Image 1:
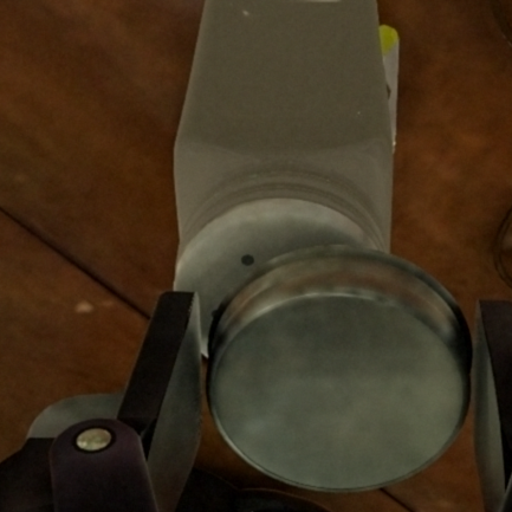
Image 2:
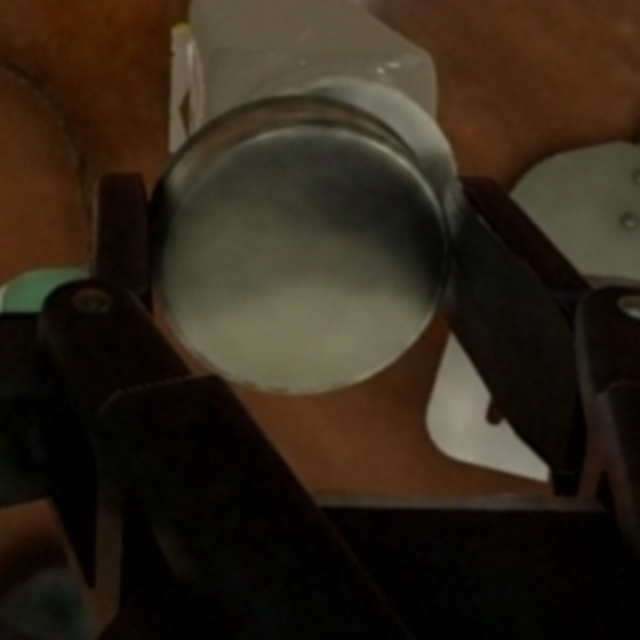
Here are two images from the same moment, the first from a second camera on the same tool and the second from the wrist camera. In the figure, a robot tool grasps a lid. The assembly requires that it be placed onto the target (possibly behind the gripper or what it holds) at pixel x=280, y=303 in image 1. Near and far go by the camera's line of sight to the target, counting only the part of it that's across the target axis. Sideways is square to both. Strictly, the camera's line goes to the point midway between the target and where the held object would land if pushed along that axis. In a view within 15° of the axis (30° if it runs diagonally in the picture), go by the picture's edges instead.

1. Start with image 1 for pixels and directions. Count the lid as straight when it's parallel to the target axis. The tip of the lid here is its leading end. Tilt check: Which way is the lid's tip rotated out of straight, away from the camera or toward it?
The tip is rotated 2° away from the camera.
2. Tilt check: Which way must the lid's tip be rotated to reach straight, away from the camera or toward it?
The tip must be rotated 2° toward the camera.
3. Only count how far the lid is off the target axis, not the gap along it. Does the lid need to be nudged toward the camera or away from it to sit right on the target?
Away from it
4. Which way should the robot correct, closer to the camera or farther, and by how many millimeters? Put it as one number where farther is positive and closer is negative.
+1.5 mm
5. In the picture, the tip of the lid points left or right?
right
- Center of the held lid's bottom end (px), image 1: [339, 354]
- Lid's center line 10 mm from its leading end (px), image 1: [337, 393]
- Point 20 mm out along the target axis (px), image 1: [275, 378]
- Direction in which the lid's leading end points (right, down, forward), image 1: [0.04, -0.52, 0.85]
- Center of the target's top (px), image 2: [340, 197]
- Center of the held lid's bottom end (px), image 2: [289, 234]
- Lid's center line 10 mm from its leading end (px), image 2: [301, 261]
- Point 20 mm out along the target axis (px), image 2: [366, 239]
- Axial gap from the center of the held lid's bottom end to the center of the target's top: 15.2 mm
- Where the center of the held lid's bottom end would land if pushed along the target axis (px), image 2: [275, 202]
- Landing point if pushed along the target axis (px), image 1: [339, 298]
